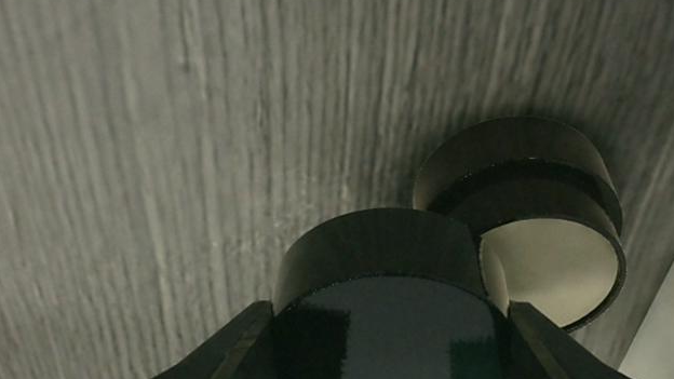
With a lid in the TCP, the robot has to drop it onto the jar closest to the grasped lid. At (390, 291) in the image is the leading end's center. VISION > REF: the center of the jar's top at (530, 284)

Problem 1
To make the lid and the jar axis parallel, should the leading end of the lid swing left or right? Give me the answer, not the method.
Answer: left

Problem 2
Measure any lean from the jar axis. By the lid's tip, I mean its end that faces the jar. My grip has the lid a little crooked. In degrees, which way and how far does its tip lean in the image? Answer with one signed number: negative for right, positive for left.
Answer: -2°

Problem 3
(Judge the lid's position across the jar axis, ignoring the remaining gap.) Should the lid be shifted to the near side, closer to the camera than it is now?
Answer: No

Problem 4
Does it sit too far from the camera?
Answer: No.

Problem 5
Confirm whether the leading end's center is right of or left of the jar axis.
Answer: left
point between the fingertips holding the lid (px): (390, 296)
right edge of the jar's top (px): (628, 271)
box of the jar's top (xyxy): [434, 213, 627, 345]
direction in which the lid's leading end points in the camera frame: [-0.02, -0.59, 0.81]
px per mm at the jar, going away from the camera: 3.2

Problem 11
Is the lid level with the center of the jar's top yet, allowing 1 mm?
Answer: no
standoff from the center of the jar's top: 0.0045 m
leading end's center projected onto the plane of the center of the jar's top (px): (389, 273)
